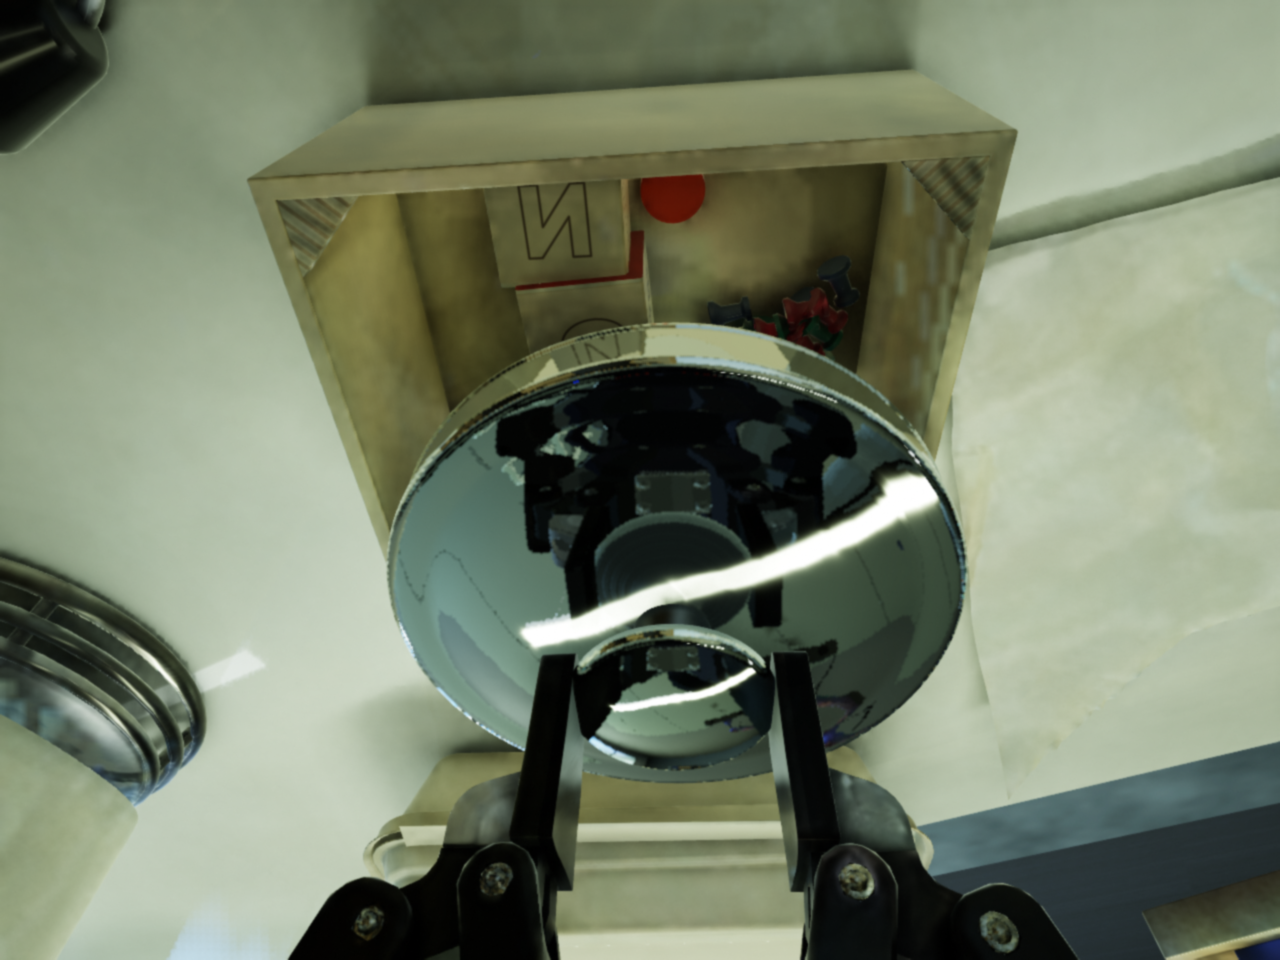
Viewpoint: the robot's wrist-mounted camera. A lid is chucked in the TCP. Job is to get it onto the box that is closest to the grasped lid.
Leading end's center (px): (672, 572)
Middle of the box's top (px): (641, 467)
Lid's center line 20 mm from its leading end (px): (672, 634)
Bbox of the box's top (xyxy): [234, 127, 1021, 663]
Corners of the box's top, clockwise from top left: (234, 176), (1021, 127), (897, 651), (421, 663)
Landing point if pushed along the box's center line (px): (671, 561)

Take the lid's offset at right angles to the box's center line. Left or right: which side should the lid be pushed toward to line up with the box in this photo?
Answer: left

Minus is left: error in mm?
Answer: 7.0 mm

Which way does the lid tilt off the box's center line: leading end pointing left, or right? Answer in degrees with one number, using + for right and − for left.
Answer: 1

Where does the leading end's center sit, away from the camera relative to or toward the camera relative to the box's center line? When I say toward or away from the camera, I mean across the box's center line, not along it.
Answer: Away

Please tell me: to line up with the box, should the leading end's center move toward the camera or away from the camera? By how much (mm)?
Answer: 28.5 mm toward

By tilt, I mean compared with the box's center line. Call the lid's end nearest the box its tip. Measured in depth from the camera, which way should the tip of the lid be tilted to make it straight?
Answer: Toward the camera
